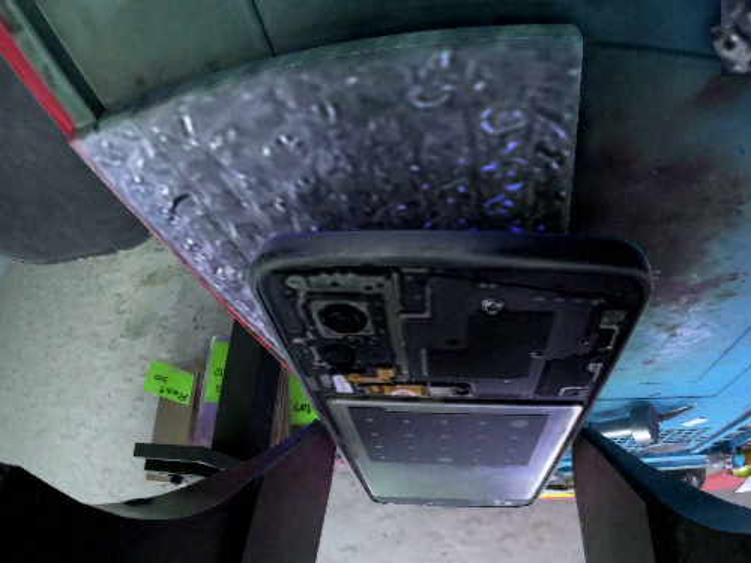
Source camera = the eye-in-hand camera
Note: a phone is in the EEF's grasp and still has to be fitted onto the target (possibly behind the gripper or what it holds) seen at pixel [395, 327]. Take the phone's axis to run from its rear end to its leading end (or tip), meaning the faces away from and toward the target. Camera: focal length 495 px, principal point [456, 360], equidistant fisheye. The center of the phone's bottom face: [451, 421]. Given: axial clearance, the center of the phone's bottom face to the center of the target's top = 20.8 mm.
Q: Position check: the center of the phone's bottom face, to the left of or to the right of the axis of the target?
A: Right

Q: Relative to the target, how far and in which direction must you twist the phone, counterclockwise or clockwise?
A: Twist it 7° counterclockwise.

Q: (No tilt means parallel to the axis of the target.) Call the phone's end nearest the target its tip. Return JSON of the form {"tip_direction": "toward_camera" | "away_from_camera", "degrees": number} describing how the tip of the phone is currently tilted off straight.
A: {"tip_direction": "away_from_camera", "degrees": 9}

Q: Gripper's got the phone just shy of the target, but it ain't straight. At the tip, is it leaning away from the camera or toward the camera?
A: Away

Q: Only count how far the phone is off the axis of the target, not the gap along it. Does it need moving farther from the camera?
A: No.

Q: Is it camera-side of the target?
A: No.

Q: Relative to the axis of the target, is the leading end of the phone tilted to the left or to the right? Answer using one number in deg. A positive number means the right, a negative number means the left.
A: 1

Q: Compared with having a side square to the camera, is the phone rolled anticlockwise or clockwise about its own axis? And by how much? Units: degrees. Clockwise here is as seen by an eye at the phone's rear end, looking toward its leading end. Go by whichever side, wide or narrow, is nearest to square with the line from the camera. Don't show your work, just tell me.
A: 1° anticlockwise
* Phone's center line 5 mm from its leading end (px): [451, 436]
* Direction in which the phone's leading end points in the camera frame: [0.02, -0.86, 0.51]
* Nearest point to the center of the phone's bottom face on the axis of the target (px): [390, 398]
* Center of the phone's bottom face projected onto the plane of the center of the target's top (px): [452, 357]
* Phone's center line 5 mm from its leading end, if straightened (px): [451, 437]
